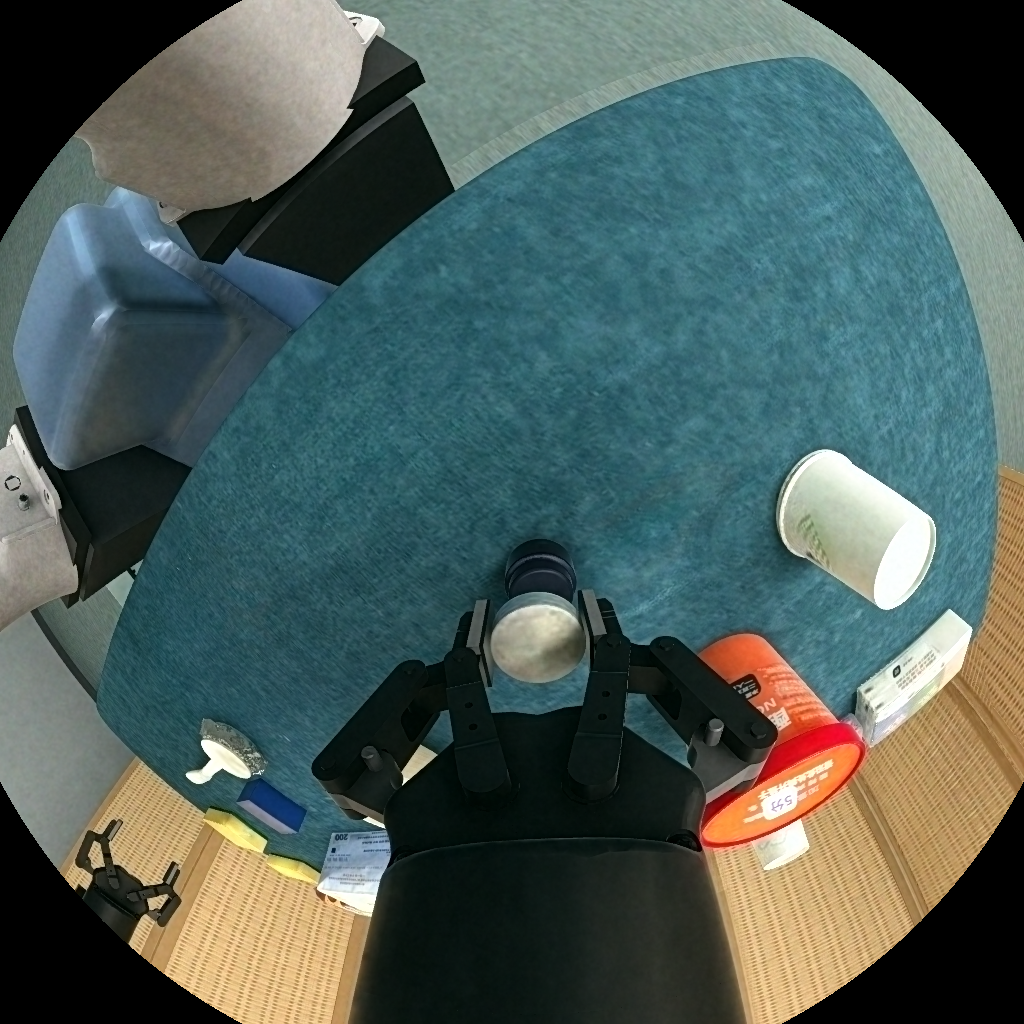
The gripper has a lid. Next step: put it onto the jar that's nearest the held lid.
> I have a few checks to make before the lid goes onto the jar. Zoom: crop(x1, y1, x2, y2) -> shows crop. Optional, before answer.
crop(420, 460, 630, 670)
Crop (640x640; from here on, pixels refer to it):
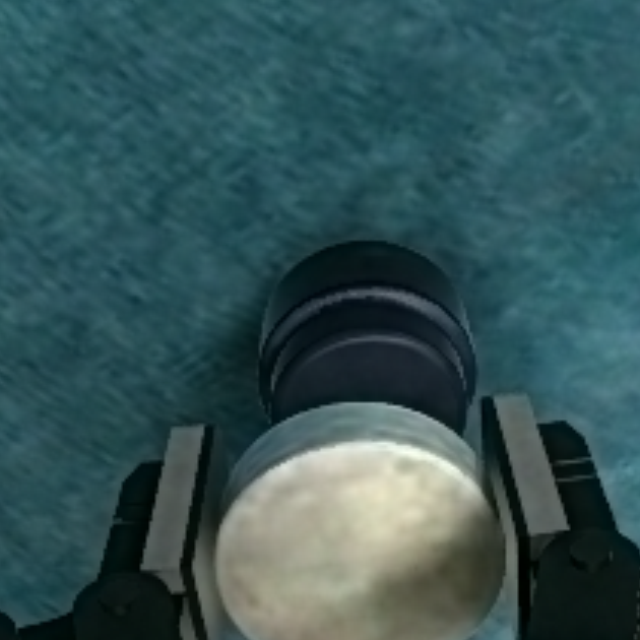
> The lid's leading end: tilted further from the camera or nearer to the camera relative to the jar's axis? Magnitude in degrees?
5° further
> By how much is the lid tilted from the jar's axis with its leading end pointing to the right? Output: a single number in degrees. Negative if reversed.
0
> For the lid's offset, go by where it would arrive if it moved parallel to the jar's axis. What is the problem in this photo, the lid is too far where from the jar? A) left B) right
A
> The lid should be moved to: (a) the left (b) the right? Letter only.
b
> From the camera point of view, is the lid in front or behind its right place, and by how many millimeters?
In front, 5.6 mm
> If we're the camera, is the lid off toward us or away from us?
toward us
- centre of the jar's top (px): (369, 419)
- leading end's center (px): (358, 522)
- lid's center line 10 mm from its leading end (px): (359, 560)
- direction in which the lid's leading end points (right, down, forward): [0.04, -0.27, 0.96]
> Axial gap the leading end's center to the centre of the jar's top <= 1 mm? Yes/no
no
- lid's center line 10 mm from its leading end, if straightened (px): (359, 566)
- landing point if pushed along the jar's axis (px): (354, 392)
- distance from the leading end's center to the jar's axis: 0.60 cm
